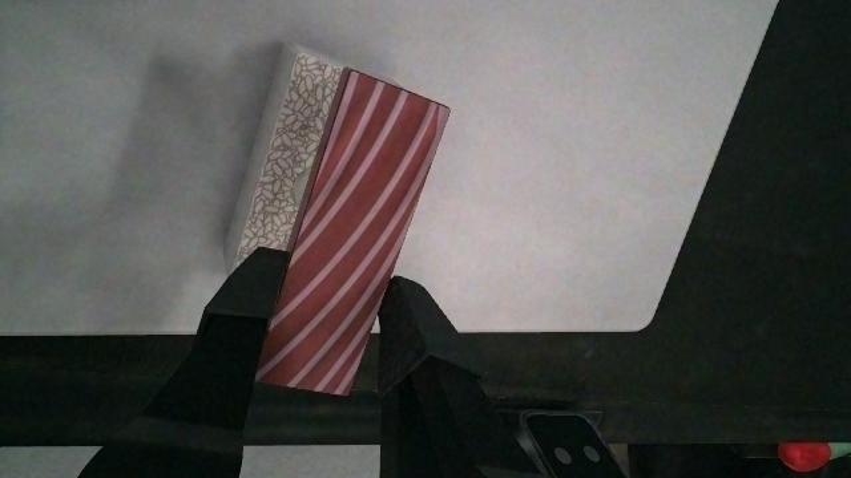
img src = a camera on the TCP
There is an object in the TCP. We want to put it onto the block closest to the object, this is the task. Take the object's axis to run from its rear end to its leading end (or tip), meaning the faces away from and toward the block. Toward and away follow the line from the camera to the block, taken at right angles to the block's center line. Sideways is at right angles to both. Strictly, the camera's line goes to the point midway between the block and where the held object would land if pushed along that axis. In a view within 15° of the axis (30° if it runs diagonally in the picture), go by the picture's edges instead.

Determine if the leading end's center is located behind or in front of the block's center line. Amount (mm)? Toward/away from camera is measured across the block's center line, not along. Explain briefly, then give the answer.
Leading end at (343, 234), block at (319, 192)
Gap along the axis ≈ 32.1 mm
Pushed straight on, it lands at (316, 187)
Its miss has a component of 5.7 px toward the viewer
Scale that way ≈ 3.21 px/mm
Offset = 5.7 / 3.21 = 1.8 mm
Answer: In front, 1.8 mm
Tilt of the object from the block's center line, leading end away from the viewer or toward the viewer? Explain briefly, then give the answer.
Leading end at (343, 234)
10 mm back along its center line: (350, 247)
If it were straight, that would be at (353, 251)
The difference has a component of 5.6 px toward the viewer
At about 3.74 px/mm, that's 5.6 / 3.74 = 1.5 mm
Its rear end leans asin(1.5 / 10) = 9° that way, so its leading end points away from the viewer
Answer: Away
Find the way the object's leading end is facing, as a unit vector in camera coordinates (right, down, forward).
[-0.27, -0.31, 0.91]
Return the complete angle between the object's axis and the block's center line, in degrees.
9 deg
